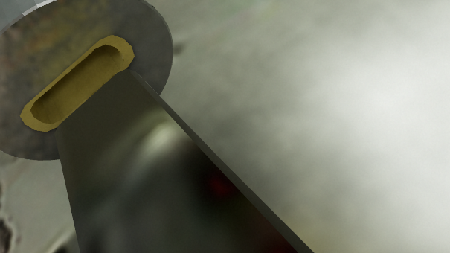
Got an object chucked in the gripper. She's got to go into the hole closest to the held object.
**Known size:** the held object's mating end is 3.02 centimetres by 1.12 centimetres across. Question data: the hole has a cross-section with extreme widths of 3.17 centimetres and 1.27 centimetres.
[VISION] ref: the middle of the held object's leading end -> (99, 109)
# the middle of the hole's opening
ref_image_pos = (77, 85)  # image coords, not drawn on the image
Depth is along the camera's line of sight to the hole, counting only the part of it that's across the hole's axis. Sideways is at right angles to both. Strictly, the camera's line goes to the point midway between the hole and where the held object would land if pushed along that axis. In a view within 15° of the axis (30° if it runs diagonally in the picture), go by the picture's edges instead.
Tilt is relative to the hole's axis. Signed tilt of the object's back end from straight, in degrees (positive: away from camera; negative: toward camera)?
-8.9°
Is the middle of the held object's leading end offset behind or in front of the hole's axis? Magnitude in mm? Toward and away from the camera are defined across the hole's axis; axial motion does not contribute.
3.6 mm in front
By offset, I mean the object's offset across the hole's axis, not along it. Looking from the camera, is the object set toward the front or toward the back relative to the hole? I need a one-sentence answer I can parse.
It is set toward the front.
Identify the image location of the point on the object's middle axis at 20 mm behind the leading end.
(126, 160)
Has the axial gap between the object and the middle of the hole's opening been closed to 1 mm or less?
No
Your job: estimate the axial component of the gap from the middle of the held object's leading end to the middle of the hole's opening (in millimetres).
15.0
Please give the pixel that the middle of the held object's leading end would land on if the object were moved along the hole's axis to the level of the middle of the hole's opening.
(80, 74)
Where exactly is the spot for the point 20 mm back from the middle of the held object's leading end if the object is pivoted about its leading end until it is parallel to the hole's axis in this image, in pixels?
(131, 167)
